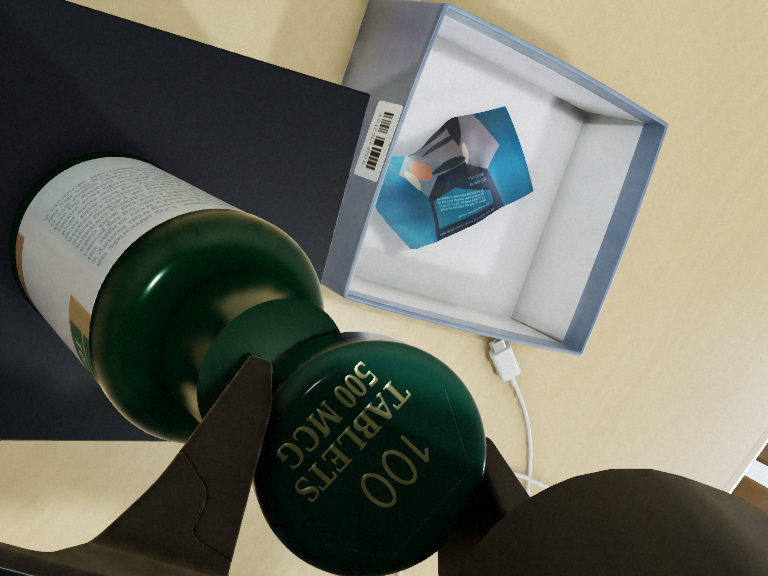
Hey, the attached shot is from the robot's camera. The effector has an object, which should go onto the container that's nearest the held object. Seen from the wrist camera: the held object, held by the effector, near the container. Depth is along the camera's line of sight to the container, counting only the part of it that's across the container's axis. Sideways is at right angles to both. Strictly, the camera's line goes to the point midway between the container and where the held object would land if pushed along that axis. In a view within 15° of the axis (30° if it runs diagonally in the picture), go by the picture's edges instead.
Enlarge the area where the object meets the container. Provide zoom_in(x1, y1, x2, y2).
zoom_in(140, 216, 500, 576)
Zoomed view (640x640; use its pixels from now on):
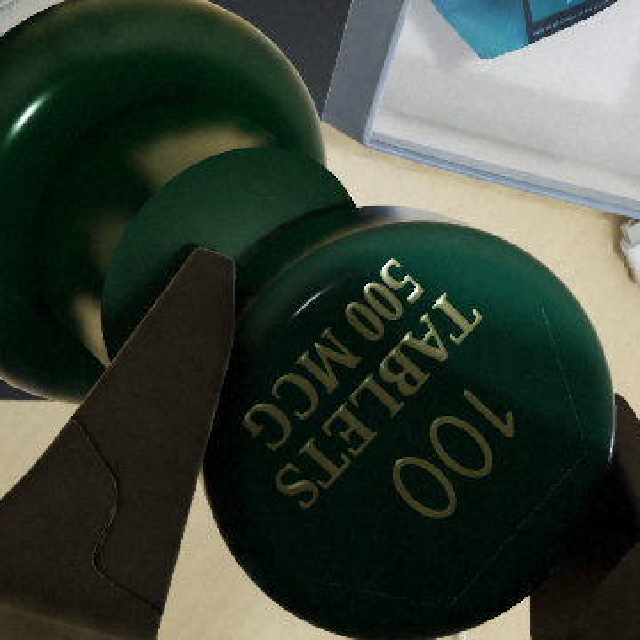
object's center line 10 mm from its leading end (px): [400, 418]
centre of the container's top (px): [239, 286]
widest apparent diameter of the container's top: 300 px
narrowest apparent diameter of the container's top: 240 px
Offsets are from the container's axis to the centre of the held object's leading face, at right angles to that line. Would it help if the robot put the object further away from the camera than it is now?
No
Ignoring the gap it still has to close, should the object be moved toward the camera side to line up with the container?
Yes
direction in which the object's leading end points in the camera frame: [-0.26, -0.07, 0.96]
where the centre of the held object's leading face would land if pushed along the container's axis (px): [310, 341]
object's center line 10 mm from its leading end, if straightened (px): [430, 437]
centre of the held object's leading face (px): [376, 394]
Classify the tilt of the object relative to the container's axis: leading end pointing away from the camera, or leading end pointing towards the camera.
away
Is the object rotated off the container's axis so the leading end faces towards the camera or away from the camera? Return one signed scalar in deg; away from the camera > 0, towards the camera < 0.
23
